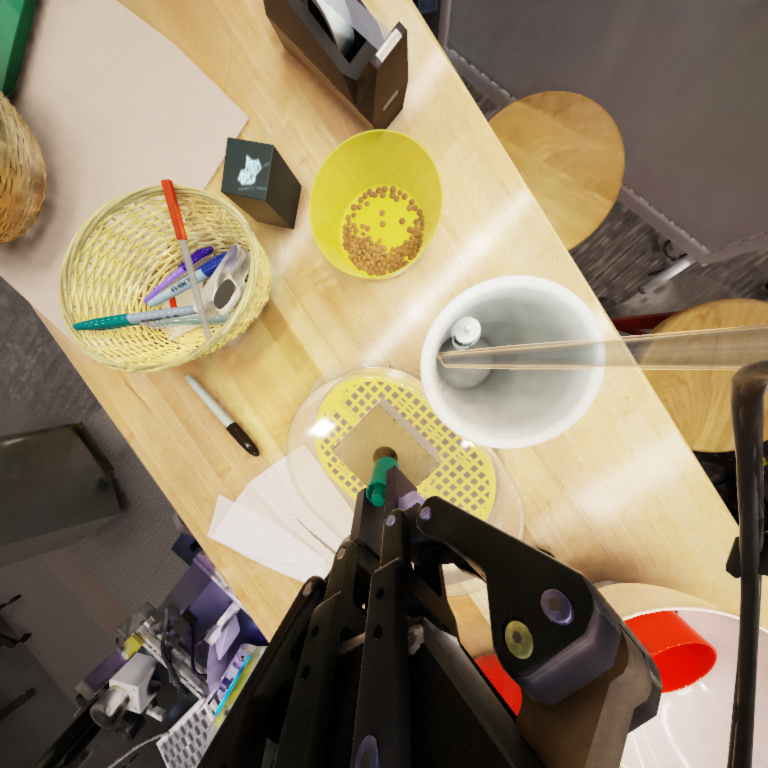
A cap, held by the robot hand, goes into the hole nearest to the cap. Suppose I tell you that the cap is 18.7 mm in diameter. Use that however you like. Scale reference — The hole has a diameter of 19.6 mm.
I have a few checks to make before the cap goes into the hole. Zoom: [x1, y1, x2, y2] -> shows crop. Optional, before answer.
[350, 410, 450, 510]
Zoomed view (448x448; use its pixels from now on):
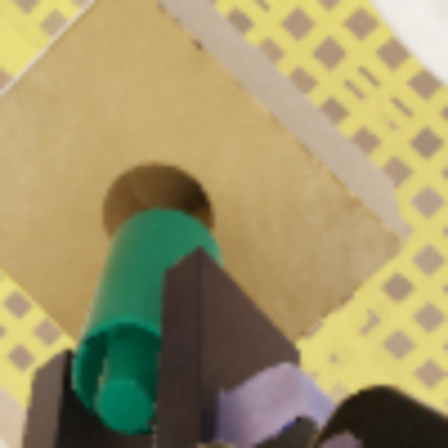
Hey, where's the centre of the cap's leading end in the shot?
(165, 264)
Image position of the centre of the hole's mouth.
(157, 216)
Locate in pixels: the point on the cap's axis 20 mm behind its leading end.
(145, 335)
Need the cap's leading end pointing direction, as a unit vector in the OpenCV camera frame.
[0.15, -0.13, 0.98]
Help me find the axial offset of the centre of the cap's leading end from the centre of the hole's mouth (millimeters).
15.6
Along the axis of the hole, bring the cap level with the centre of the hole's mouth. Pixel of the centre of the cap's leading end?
(176, 220)
